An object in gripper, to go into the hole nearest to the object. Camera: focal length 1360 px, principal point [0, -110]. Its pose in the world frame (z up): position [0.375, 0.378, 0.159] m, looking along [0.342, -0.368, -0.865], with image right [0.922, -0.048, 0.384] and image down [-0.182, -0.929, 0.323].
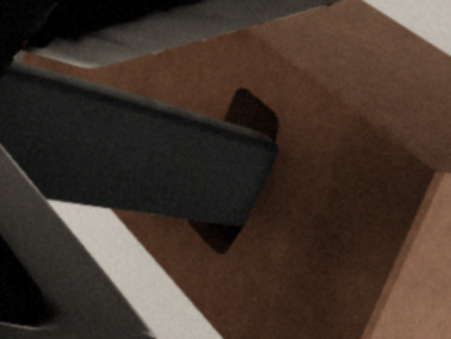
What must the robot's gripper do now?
Swing the object's rear end 2.6 degrees toward the bottom of the picture and 4.2 degrees away from the viewer, pivoting on its leading end. Shift the object 10 mm away from the viewer. Then push it straight in.
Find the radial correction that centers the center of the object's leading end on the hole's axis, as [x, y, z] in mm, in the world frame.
[-1.4, -3.1, -8.9]
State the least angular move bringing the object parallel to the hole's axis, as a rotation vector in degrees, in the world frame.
[-1, -3, 4]
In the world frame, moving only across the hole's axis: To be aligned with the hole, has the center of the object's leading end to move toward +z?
no
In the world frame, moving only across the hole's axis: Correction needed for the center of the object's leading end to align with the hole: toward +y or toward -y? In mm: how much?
-y, 3 mm
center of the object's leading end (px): [259, 182]
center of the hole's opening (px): [234, 172]
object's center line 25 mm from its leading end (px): [65, 141]
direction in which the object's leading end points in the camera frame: [0.82, 0.26, 0.52]
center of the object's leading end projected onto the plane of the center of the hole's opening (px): [292, 187]
